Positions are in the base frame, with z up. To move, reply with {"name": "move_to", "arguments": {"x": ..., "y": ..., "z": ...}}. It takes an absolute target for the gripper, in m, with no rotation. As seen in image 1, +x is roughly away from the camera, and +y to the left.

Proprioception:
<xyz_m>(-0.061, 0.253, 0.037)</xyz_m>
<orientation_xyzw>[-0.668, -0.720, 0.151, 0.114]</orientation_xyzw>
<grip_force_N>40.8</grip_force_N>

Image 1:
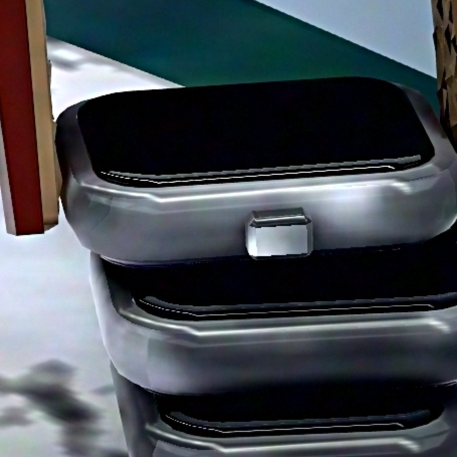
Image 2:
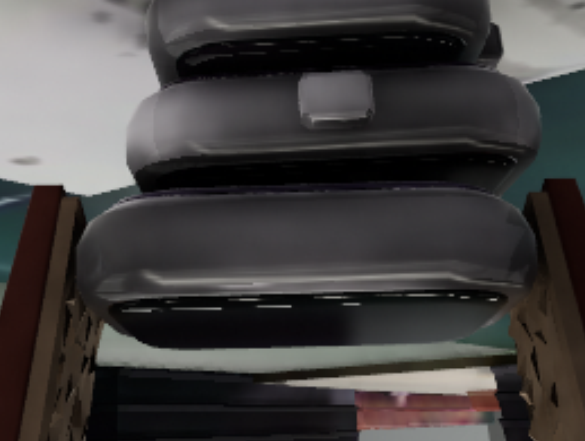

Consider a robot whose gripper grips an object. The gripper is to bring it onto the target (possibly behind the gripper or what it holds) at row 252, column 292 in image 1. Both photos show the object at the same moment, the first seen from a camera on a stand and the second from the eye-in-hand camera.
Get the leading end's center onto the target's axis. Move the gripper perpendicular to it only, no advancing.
{"name": "move_to", "arguments": {"x": -0.065, "y": 0.248, "z": 0.037}}
